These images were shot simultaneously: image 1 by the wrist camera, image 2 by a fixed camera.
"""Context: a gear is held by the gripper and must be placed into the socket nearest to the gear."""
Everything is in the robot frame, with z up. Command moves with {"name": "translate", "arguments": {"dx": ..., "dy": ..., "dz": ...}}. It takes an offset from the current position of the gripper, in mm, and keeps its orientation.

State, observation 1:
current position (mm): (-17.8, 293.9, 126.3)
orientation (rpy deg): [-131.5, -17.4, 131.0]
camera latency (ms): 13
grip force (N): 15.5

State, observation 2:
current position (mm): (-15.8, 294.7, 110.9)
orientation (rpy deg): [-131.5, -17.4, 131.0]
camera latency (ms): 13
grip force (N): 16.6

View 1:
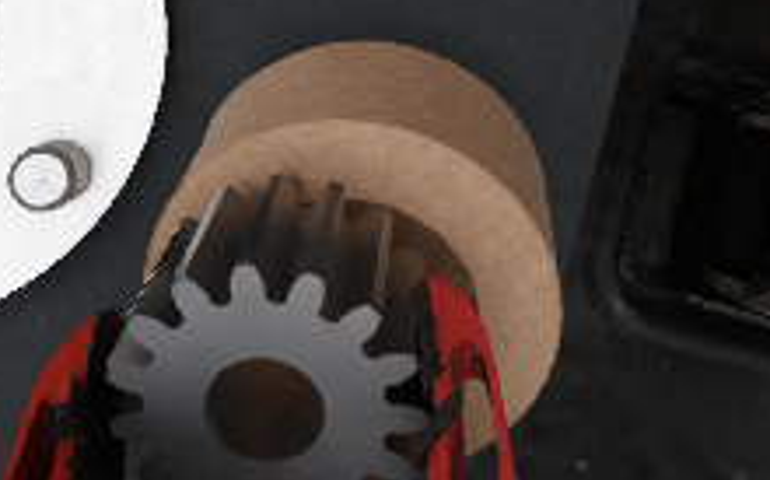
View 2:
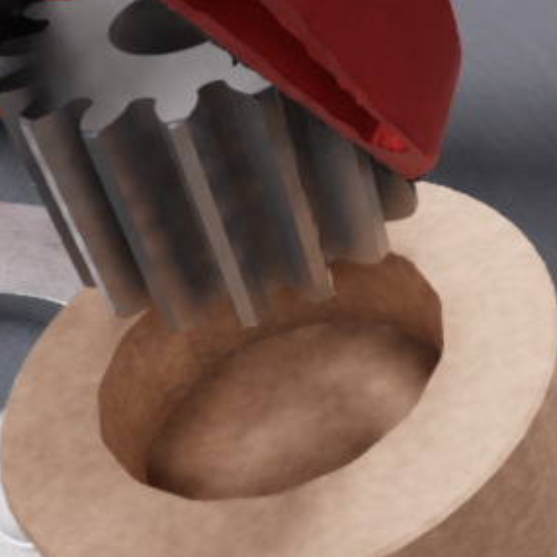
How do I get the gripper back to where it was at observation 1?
{"name": "translate", "arguments": {"dx": -2.0, "dy": -0.8, "dz": 15.4}}
